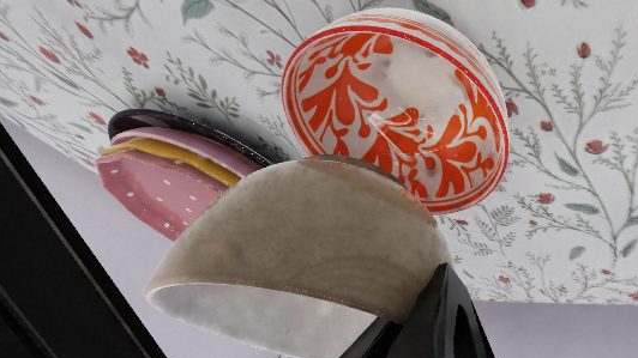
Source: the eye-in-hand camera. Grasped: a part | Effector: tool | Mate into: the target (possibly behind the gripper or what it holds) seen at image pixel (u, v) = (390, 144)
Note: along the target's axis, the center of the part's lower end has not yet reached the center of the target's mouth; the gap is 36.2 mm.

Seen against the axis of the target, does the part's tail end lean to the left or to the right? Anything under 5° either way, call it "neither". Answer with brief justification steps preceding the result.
Leading end at (350, 198)
50 mm back along its center line: (323, 302)
If it were straight, that would be at (303, 296)
The difference has a component of 20.7 px to the right
At about 2.54 px/mm, that's 20.7 / 2.54 = 8.1 mm
Its tail end leans asin(8.1 / 50) = 9° that way, so its leading end points to the left
Answer: right
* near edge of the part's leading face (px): (366, 160)
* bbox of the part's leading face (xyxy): [283, 153, 416, 231]
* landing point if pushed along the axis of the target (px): (377, 141)
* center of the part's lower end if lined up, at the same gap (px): (364, 202)
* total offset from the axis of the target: 6.8 mm
